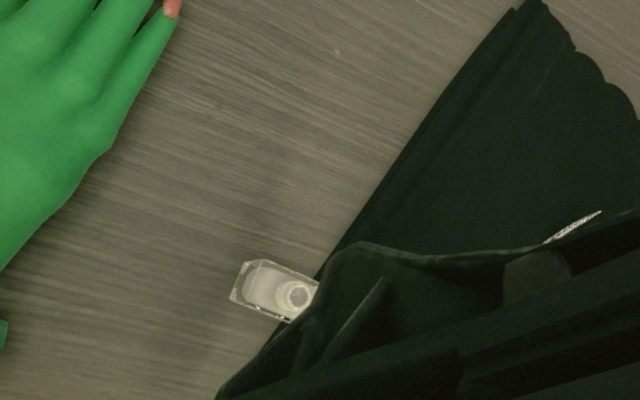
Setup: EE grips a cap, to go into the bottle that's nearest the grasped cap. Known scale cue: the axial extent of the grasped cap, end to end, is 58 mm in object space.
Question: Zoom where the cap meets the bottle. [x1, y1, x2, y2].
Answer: [260, 220, 360, 320]
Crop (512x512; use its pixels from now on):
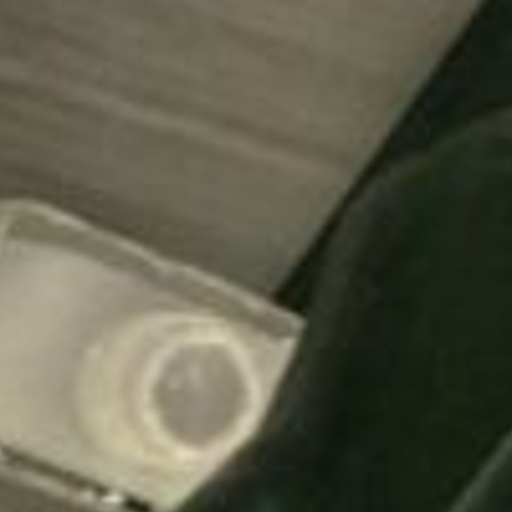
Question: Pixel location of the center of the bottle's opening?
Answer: x=200, y=394
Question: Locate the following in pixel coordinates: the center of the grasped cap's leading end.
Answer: x=262, y=358
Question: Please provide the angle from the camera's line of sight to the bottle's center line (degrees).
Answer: 21°
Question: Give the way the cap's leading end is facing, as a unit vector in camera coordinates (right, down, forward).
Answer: [-0.55, 0.09, 0.83]
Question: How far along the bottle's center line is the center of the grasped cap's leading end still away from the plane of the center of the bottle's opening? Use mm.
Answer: 1.5 mm
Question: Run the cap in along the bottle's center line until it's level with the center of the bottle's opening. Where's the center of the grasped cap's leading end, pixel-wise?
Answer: x=255, y=358
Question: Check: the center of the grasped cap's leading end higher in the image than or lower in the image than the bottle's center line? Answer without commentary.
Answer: Higher
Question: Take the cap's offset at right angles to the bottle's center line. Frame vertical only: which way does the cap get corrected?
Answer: Toward the bottom
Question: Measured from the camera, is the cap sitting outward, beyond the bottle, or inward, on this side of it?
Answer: Outward
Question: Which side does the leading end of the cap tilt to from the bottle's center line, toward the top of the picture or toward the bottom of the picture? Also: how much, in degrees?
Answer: Unclear from this view: somewhere between 11° up and 26° down. I'd look again from closer, or from another side.
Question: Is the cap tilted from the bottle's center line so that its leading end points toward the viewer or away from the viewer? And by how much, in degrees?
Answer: Hard to tell from this view: somewhere between 41° toward and 0°. I'd look again from closer, or from another side.
